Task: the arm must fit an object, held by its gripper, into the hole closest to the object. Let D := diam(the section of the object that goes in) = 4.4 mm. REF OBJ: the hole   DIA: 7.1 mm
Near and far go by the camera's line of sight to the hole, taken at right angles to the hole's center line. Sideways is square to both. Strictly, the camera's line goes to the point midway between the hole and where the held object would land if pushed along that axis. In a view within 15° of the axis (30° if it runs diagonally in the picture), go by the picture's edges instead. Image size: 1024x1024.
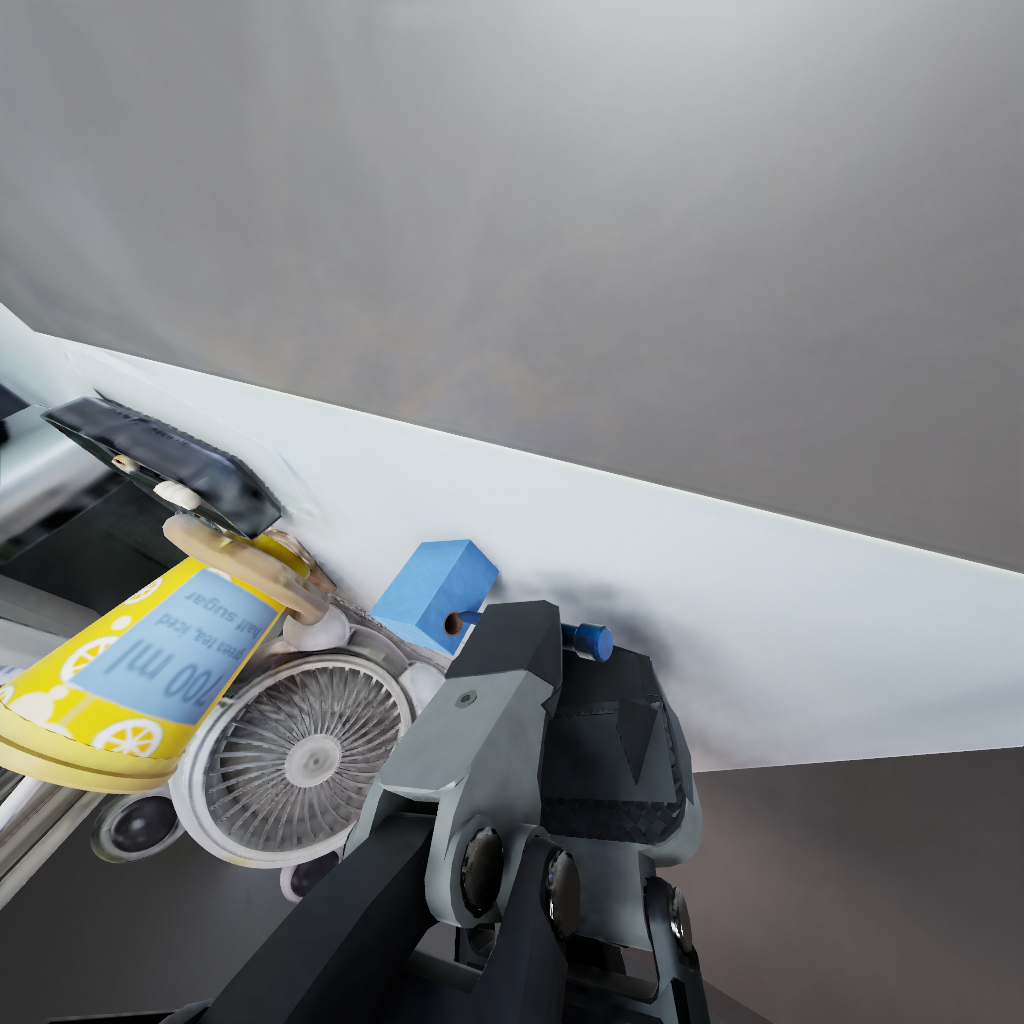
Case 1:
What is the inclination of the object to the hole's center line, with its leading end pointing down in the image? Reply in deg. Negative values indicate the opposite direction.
-0.7

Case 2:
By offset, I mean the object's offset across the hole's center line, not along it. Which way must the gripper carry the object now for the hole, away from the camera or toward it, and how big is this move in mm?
Toward the camera, 2 mm.

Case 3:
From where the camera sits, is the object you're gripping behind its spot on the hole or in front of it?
Behind
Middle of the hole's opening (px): x=453, y=623
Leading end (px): x=459, y=615
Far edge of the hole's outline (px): x=461, y=625
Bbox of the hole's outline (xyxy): [444, 613, 461, 634]
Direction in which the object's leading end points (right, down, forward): [-0.72, 0.08, 0.69]
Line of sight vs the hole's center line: 37.8°
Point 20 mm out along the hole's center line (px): x=493, y=631
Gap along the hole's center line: 0 mm
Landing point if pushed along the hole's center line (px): x=458, y=615
